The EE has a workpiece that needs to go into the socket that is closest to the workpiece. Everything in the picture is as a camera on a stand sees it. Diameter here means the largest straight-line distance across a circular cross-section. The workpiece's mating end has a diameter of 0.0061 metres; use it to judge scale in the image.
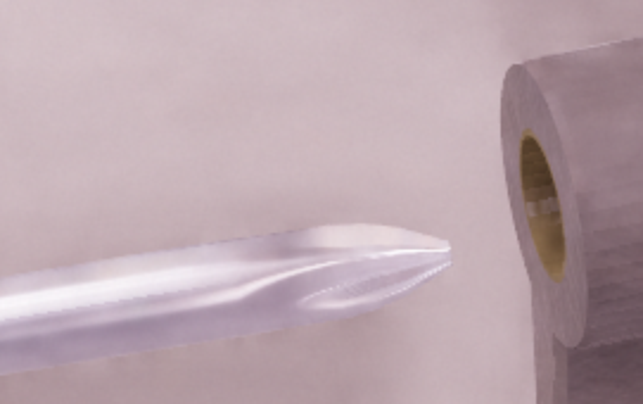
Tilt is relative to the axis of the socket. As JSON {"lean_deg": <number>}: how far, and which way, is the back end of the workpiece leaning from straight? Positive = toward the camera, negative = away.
{"lean_deg": -12.8}
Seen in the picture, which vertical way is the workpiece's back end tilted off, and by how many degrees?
Up, 2.3°
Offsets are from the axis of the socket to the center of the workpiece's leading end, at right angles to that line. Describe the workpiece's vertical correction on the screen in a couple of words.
Move it up
